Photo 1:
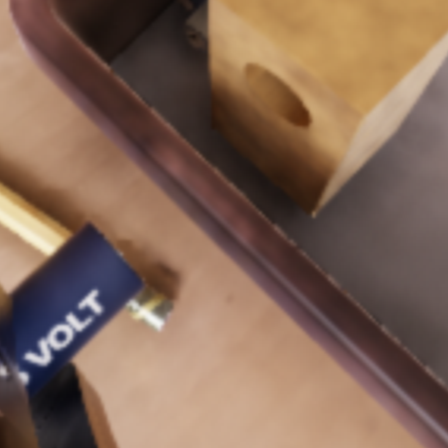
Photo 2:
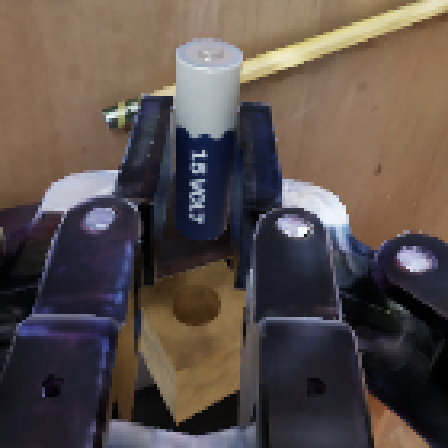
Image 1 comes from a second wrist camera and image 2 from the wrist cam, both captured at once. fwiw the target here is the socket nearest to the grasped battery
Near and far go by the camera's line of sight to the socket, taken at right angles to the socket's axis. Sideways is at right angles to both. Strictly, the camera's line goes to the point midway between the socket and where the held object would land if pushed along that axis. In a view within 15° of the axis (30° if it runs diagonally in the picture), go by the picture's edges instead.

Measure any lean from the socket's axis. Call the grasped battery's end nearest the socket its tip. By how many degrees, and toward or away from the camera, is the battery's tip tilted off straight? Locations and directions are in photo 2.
2.3 degrees, toward the camera.
